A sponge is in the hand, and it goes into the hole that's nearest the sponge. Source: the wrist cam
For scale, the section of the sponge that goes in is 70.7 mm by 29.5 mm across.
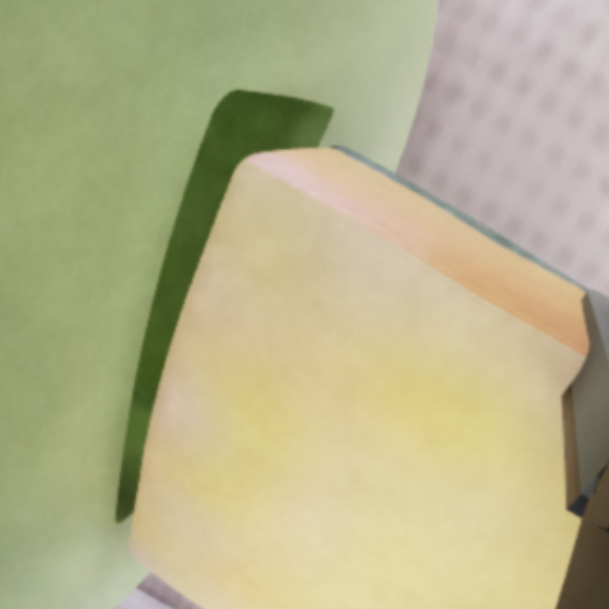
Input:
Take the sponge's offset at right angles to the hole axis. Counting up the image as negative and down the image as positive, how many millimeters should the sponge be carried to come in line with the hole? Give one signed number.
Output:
-4 mm
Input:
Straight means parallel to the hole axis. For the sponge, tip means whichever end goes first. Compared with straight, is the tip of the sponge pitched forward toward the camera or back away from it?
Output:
The tip is pitched forward toward the camera.
